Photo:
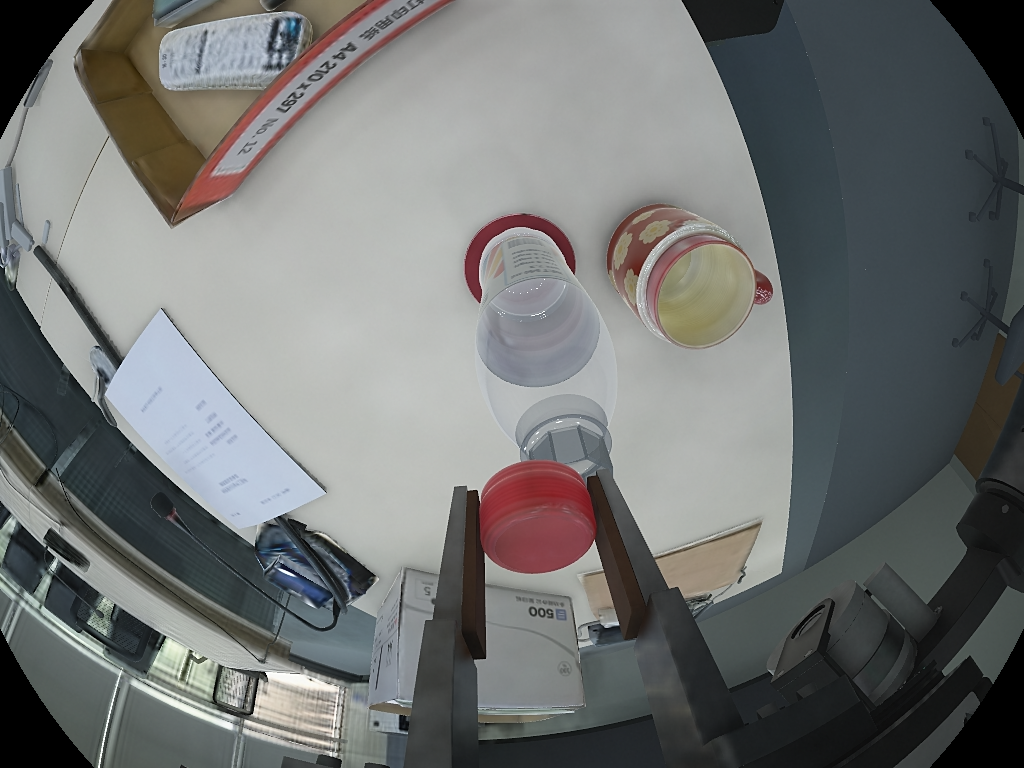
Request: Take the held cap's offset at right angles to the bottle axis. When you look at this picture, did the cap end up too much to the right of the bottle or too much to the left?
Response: left
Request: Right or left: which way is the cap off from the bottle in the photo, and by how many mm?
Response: Left, 13.0 mm
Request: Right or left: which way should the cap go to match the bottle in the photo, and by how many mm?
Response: Right, 13.0 mm
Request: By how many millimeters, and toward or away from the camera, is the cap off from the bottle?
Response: 3.7 mm toward the camera.
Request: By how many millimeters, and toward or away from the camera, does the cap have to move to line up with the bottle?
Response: 3.7 mm away from the camera.
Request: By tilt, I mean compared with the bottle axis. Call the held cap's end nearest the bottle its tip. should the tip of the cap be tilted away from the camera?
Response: no
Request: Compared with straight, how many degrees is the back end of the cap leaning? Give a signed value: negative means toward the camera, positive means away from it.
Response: -6°
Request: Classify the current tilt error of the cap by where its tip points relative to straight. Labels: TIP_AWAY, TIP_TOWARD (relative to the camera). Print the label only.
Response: TIP_AWAY
